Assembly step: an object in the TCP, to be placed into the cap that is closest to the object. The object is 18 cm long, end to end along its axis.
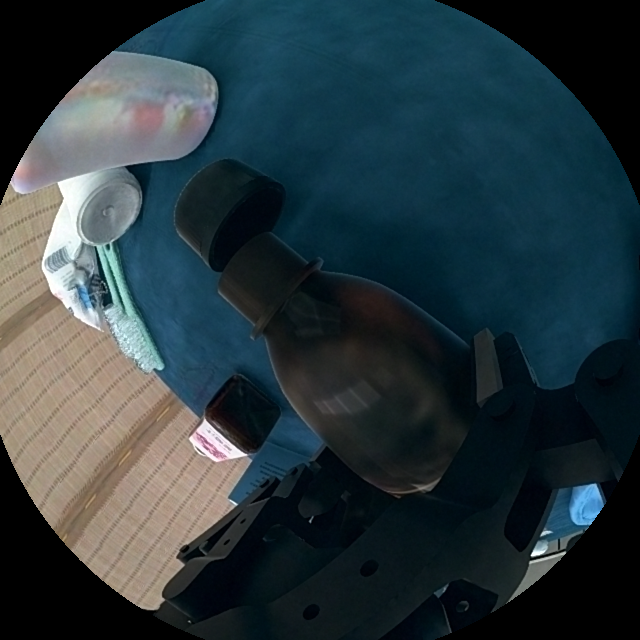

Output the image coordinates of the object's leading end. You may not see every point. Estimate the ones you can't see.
(246, 264)
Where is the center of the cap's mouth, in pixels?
(250, 229)
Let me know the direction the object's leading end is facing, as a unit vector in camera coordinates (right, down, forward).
[-0.75, -0.66, -0.05]
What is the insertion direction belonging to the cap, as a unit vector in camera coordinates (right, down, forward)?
[-0.77, -0.64, -0.04]
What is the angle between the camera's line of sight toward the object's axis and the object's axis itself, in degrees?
70
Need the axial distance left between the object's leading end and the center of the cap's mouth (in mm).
3.2
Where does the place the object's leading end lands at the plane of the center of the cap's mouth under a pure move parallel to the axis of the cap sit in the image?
(239, 258)
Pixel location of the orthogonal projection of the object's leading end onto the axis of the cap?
(258, 235)
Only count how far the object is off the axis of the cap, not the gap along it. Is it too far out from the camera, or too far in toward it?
Too far out from the camera, 7.8 mm.
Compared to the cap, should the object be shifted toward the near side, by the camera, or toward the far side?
Toward the near side, 7.8 mm.
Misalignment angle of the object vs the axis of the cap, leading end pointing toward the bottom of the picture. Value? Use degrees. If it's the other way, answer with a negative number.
-1
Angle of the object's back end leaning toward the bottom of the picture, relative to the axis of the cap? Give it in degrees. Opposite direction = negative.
1
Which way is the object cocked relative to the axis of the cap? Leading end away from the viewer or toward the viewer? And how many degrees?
1° toward
